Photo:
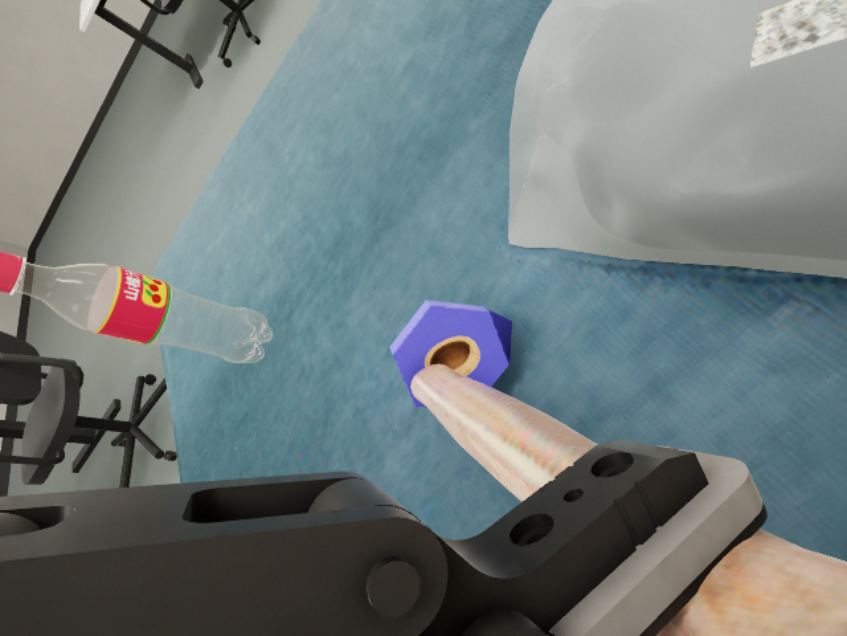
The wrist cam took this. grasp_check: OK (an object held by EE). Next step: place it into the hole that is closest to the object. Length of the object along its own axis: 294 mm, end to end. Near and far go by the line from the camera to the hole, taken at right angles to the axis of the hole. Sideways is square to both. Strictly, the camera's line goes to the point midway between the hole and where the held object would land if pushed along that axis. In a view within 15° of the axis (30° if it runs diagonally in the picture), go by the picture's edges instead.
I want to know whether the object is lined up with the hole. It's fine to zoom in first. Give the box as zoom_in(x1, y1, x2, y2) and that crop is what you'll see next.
zoom_in(330, 290, 540, 500)
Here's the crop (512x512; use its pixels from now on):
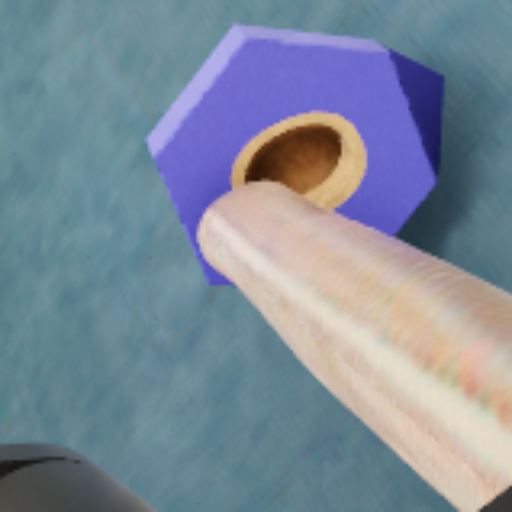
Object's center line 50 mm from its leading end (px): x=291, y=257
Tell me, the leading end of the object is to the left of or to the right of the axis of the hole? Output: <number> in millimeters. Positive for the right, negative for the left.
-18.1
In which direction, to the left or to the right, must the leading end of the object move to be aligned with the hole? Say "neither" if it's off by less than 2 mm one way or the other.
Right
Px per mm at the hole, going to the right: 3.9
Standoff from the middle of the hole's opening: 4.1 mm
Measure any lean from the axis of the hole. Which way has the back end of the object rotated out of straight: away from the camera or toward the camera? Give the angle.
Toward the camera, 12°
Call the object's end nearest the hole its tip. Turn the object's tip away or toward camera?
toward
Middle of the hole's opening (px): x=299, y=170
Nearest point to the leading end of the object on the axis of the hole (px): x=303, y=175
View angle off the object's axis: 12°
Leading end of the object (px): x=249, y=226
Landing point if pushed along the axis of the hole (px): x=246, y=220
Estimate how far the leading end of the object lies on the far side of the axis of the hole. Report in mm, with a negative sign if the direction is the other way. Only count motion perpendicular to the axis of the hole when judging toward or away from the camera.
+4.1
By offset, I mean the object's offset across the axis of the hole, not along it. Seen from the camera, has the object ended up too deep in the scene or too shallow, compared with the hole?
Too deep
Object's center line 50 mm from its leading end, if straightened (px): x=294, y=311
